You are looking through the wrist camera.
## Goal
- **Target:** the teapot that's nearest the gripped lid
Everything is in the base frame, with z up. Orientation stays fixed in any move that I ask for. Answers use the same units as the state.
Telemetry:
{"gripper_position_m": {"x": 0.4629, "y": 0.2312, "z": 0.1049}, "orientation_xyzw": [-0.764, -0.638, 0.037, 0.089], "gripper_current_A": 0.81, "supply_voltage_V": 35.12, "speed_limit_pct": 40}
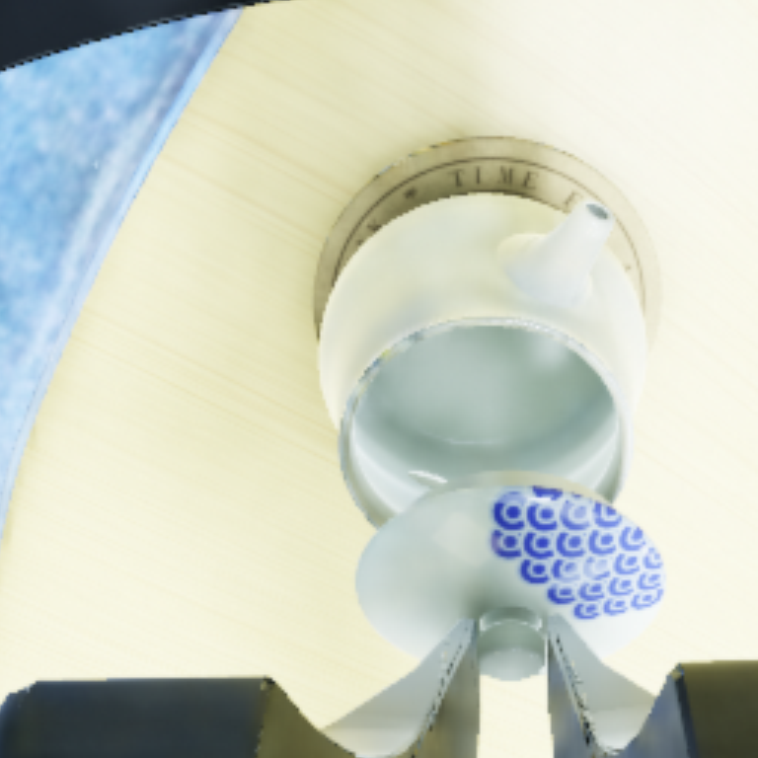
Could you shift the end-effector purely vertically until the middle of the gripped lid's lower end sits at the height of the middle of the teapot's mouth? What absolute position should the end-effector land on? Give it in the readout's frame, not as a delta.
{"x": 0.4629, "y": 0.2312, "z": 0.0942}
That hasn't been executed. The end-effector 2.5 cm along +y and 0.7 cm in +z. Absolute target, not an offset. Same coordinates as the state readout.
{"x": 0.4629, "y": 0.2562, "z": 0.1119}
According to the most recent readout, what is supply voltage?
35.12 V
